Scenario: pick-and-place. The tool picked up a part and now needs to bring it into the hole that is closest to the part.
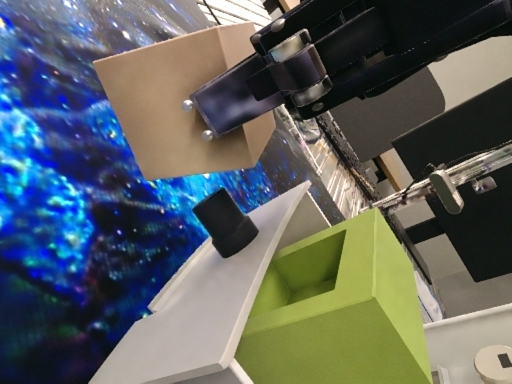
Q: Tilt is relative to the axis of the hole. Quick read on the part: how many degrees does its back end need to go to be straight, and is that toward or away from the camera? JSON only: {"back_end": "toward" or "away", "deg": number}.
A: {"back_end": "away", "deg": 22}
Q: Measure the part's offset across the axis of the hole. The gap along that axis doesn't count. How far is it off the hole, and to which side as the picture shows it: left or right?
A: 1.8 mm to the right
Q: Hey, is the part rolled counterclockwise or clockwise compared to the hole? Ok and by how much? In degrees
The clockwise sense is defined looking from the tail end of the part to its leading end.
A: counterclockwise, 3°
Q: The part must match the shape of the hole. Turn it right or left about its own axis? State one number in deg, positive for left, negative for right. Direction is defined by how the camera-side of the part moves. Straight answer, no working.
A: +3
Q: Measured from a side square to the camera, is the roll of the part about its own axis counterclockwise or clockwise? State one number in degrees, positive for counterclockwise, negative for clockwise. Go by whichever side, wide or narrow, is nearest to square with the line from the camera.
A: -26
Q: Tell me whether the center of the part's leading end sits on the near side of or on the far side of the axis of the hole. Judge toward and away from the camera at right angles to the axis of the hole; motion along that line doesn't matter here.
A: far side
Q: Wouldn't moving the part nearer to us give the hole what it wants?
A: Yes
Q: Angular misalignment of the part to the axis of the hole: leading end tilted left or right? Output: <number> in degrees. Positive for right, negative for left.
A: -16
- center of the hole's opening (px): (294, 272)
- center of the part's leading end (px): (216, 152)
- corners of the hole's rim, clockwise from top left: (269, 262), (346, 228), (334, 289), (234, 322)
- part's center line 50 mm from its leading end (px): (186, 58)
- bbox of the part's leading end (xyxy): [145, 127, 276, 182]
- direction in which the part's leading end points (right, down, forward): [0.23, 0.86, 0.45]
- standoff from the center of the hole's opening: 83.0 mm
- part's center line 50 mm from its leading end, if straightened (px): (164, 75)
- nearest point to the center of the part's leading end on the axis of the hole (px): (213, 153)
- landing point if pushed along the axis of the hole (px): (295, 269)
